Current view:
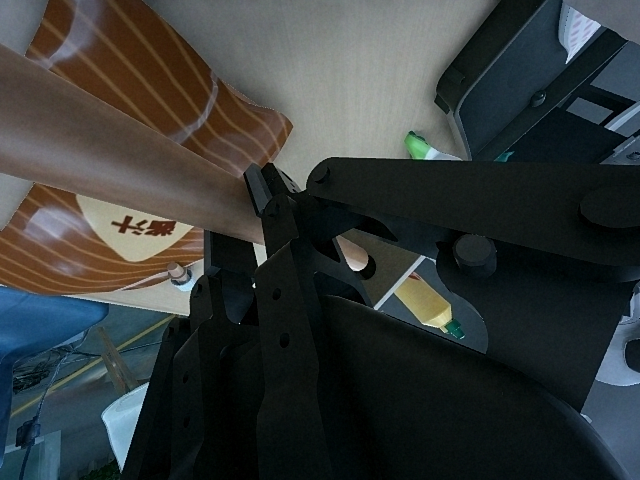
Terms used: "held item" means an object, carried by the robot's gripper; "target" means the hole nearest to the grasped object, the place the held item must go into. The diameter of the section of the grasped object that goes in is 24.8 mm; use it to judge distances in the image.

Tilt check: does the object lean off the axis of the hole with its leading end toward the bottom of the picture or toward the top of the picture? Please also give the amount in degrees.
down, 5 degrees
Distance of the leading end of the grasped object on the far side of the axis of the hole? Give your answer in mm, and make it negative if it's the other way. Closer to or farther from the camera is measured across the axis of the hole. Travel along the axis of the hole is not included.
-2
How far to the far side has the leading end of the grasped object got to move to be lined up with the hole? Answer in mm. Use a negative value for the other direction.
2
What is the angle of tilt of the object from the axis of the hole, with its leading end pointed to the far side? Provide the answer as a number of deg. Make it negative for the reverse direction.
0
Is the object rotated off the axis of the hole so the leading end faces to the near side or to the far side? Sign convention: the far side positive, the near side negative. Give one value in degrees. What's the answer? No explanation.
0
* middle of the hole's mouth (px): (362, 266)
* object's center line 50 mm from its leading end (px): (335, 249)
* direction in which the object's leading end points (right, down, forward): [0.51, 0.23, 0.83]
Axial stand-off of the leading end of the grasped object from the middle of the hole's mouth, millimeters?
Unclear from this far: probably 7 to 32 mm. A closer look would help.
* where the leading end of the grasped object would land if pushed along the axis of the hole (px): (364, 260)
